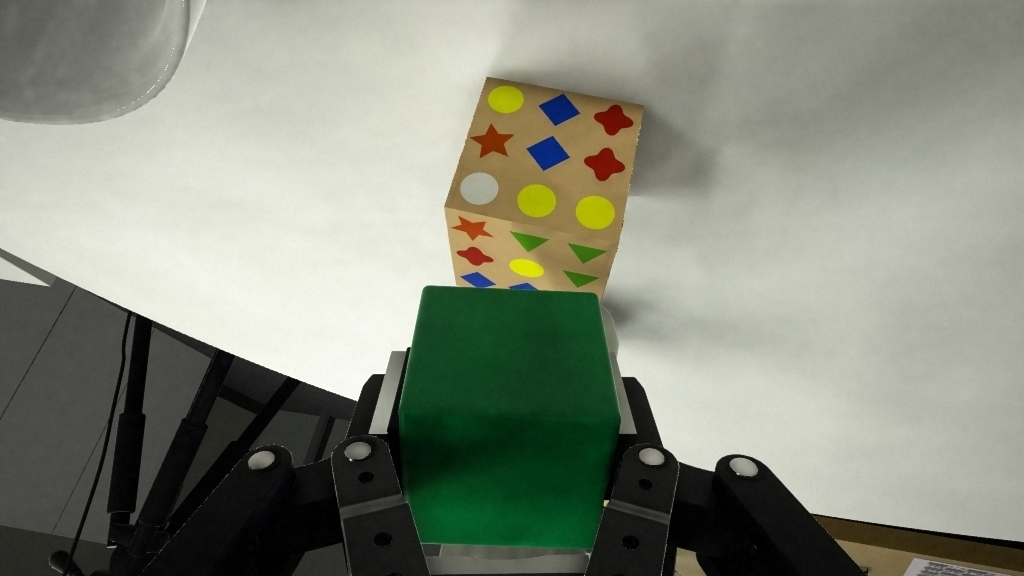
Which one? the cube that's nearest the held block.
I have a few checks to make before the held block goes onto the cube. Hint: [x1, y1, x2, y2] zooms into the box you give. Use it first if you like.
[240, 26, 790, 576]
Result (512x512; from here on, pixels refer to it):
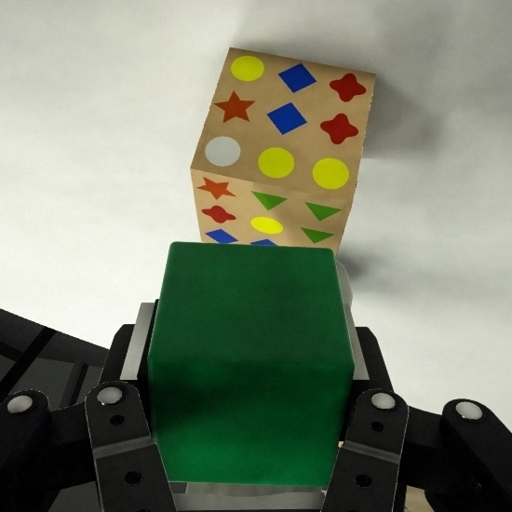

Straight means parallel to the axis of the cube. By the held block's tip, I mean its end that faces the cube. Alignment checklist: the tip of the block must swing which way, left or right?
right

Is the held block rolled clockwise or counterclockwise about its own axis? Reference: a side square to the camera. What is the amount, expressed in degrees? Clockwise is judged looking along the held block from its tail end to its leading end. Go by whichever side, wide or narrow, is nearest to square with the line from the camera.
2° clockwise

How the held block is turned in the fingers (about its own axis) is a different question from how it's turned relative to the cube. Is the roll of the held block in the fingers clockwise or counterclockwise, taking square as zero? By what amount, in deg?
1° clockwise

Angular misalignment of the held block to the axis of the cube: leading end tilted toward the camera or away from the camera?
away

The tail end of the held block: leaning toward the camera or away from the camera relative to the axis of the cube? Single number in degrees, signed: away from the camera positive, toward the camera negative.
-31

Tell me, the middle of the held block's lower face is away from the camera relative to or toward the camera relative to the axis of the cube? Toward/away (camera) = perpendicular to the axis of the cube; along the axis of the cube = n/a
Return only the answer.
toward

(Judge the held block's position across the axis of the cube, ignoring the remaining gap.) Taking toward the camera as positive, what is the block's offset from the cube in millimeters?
5.5 mm

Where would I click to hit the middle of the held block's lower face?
[248, 304]

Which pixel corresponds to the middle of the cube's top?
[267, 225]

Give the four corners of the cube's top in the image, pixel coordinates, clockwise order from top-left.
[188, 170], [354, 203], [332, 270], [199, 242]

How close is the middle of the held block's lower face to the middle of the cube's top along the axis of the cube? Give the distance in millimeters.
32.6 mm

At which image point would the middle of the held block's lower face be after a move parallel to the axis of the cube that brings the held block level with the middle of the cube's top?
[269, 218]

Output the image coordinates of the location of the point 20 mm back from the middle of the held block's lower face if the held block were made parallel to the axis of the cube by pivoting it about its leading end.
[233, 363]
